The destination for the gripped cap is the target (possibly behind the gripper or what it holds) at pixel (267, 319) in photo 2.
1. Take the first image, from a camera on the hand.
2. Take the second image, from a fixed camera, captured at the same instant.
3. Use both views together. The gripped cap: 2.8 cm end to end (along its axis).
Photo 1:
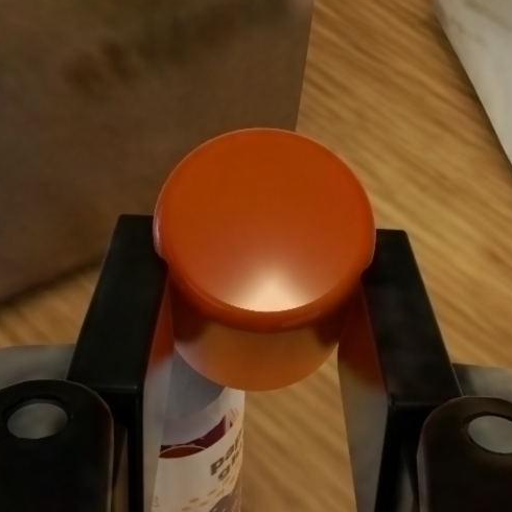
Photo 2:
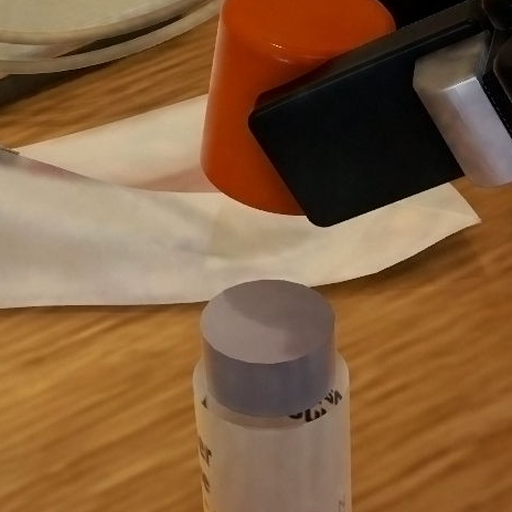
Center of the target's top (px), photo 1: (168, 356)
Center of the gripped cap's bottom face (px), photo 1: (255, 300)
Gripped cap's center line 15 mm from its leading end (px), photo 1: (260, 262)
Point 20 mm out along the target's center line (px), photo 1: (161, 295)
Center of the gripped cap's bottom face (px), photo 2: (283, 167)
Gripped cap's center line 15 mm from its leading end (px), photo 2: (297, 85)
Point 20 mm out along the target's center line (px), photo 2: (261, 215)
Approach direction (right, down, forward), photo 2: [0.10, 0.82, 0.56]
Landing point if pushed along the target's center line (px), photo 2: (287, 270)
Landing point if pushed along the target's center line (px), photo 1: (251, 361)

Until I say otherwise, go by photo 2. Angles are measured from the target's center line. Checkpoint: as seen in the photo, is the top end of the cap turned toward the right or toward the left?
right

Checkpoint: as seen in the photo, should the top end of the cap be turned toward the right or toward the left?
left

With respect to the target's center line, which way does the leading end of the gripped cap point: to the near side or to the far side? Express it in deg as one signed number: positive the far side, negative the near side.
+1

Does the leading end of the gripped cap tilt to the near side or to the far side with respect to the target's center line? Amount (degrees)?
1 degree to the far side

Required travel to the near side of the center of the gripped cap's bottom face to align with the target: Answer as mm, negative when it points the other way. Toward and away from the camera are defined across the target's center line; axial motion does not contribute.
+13
